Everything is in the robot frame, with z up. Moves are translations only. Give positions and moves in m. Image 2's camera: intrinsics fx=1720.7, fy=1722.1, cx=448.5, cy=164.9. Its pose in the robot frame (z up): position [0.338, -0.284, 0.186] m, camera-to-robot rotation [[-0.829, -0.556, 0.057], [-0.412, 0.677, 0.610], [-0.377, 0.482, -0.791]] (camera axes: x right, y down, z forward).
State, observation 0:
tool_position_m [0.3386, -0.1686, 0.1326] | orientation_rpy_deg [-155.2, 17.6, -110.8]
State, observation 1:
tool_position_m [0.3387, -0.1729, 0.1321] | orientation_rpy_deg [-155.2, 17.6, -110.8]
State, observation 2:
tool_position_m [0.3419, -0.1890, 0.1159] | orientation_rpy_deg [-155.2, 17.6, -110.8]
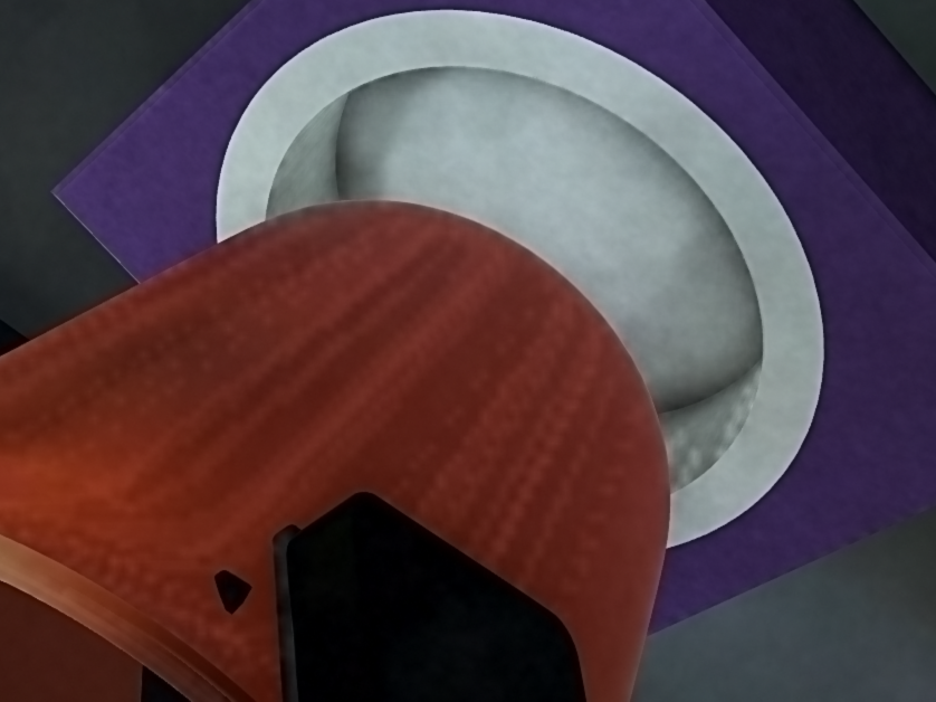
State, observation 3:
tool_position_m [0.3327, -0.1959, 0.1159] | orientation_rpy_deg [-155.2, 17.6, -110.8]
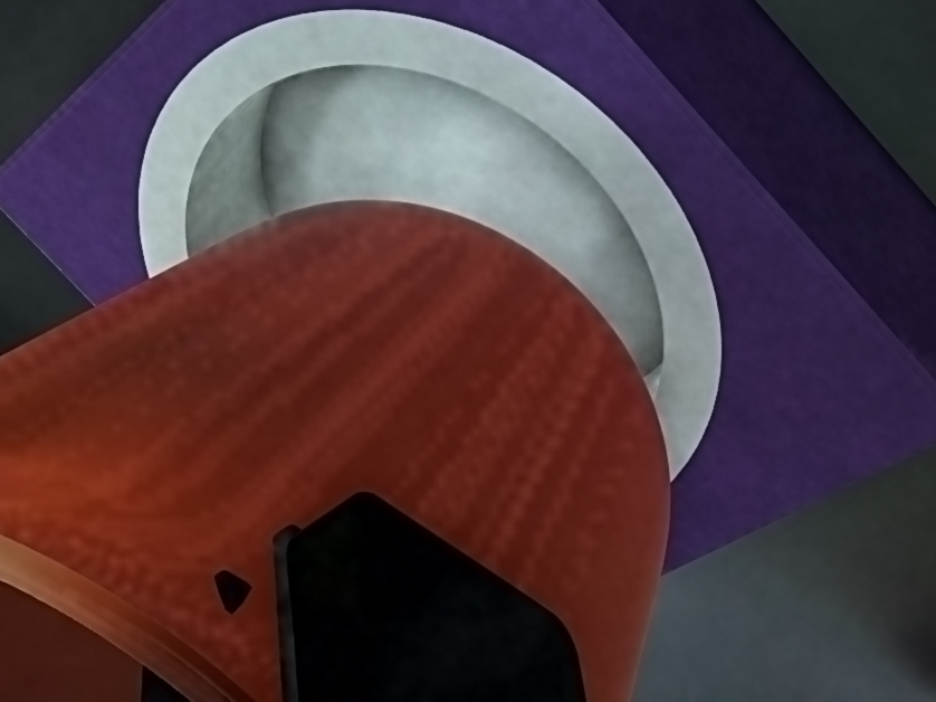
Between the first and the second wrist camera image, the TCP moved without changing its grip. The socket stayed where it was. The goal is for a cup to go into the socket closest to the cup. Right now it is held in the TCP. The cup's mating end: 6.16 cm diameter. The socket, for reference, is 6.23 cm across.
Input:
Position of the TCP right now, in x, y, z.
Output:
[0.3327, -0.1959, 0.1159]
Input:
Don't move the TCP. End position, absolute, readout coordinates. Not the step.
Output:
[0.3327, -0.1959, 0.1159]
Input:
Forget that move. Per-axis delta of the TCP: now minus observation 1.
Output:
[-0.0060, -0.0230, -0.0162]
